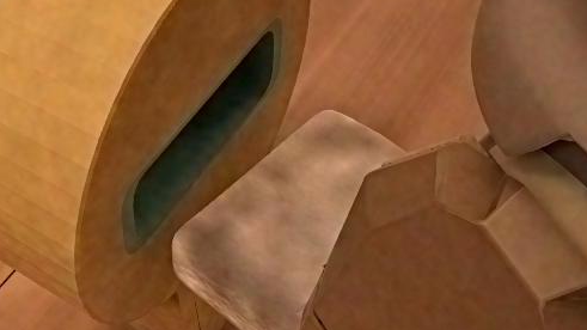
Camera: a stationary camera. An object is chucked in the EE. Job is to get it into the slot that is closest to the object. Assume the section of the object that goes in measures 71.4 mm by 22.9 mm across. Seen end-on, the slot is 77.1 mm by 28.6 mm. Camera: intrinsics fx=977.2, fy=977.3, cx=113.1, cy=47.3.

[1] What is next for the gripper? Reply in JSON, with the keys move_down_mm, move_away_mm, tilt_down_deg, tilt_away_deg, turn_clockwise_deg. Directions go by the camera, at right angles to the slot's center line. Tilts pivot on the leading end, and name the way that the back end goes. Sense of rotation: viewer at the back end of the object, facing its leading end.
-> {"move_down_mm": -8.5, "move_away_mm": -6.8, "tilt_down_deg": -10, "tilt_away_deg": 6, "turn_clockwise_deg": 2}
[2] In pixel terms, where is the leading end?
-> (249, 182)
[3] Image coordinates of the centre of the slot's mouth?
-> (208, 130)
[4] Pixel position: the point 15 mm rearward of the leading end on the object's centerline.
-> (288, 211)
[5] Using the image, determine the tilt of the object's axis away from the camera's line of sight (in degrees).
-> 67
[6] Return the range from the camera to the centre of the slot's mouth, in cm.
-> 29.4 cm
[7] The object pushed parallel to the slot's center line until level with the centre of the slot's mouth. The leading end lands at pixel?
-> (204, 159)
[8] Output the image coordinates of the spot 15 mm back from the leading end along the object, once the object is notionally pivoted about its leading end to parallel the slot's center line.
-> (294, 204)
